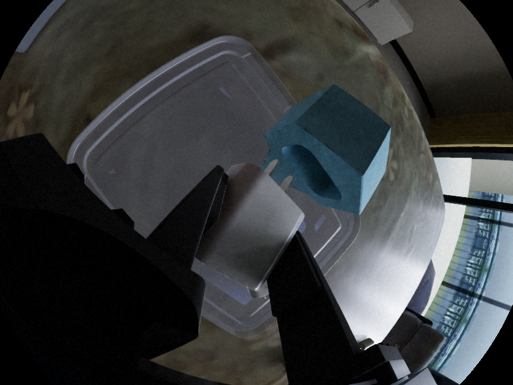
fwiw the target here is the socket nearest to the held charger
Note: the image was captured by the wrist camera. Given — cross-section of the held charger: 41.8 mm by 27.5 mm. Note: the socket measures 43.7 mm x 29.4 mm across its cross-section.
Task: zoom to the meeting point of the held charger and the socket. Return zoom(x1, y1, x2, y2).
zoom(160, 20, 460, 320)
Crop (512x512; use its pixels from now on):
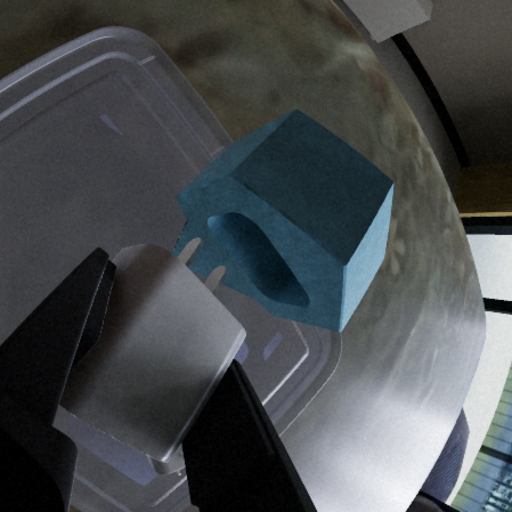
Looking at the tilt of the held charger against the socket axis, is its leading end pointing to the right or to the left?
Left
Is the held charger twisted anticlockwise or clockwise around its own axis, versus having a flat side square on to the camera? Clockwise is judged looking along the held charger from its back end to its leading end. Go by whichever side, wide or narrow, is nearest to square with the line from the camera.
Clockwise
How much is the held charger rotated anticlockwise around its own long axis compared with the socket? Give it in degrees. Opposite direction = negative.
-7
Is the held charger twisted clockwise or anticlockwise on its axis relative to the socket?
Clockwise
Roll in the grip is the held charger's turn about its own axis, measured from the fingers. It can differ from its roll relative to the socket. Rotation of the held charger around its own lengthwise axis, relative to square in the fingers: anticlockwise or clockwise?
Clockwise
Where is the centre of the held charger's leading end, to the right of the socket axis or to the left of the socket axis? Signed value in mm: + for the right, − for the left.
-14
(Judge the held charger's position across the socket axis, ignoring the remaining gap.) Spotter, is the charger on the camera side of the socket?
Yes
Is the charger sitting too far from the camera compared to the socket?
No
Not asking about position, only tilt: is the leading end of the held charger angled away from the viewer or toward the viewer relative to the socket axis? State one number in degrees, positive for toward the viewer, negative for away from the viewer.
-7
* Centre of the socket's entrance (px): (258, 262)
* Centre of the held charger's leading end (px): (211, 253)
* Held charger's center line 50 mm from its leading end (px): (116, 395)
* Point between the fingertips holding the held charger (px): (148, 340)
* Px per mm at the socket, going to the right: 2.9
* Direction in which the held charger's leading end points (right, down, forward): [0.54, -0.79, 0.30]
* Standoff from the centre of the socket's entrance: 13 mm
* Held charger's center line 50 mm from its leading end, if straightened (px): (98, 378)
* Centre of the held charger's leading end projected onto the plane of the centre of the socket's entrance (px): (236, 225)
